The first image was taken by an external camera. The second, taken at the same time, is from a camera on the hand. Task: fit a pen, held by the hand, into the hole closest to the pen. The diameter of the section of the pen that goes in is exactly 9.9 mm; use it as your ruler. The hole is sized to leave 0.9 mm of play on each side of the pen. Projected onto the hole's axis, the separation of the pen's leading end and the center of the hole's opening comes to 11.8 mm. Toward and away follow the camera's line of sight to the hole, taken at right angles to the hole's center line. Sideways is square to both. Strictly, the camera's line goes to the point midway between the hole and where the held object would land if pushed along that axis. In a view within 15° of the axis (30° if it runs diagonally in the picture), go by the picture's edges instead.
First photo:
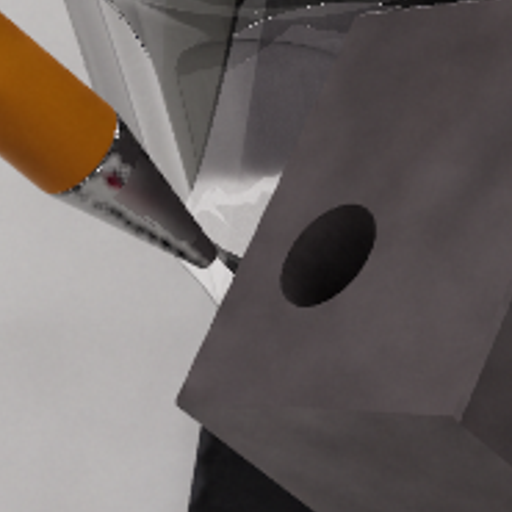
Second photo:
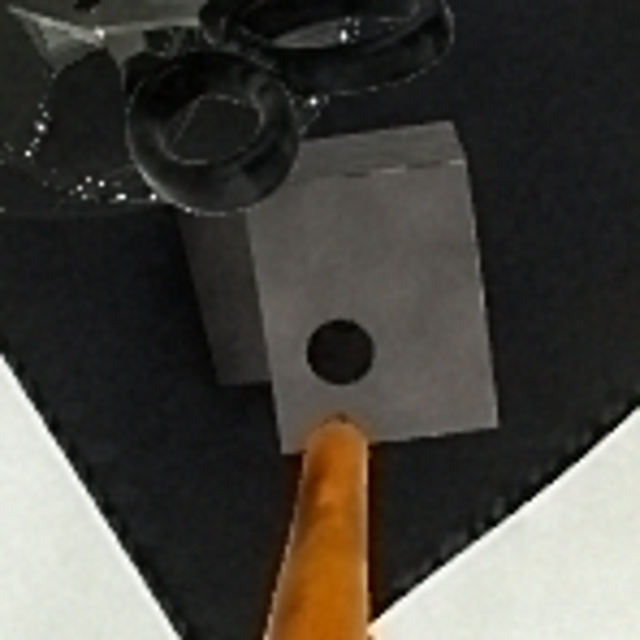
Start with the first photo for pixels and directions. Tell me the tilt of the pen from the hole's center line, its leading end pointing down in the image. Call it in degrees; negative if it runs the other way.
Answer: 0
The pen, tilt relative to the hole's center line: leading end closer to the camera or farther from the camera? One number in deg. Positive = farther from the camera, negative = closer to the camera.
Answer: -1
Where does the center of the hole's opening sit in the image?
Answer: [327, 255]
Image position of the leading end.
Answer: [209, 259]
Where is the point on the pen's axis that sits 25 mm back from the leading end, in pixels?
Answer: [24, 106]
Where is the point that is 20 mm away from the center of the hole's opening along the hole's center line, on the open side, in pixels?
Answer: [191, 139]
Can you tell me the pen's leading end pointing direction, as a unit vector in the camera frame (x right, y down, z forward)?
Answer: [0.67, 0.55, 0.49]
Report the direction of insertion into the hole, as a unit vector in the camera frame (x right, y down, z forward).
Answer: [0.67, 0.54, 0.50]
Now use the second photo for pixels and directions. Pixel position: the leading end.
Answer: [340, 417]
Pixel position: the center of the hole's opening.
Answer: [340, 352]
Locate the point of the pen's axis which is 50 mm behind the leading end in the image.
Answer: [331, 522]
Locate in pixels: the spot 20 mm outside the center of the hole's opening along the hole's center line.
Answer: [338, 385]
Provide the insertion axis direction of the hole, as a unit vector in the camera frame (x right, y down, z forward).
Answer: [0.22, -0.30, 0.93]
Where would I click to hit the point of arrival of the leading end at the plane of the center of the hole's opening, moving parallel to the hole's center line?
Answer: [341, 397]
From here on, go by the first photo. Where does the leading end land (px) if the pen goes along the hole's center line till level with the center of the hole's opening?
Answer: [289, 324]
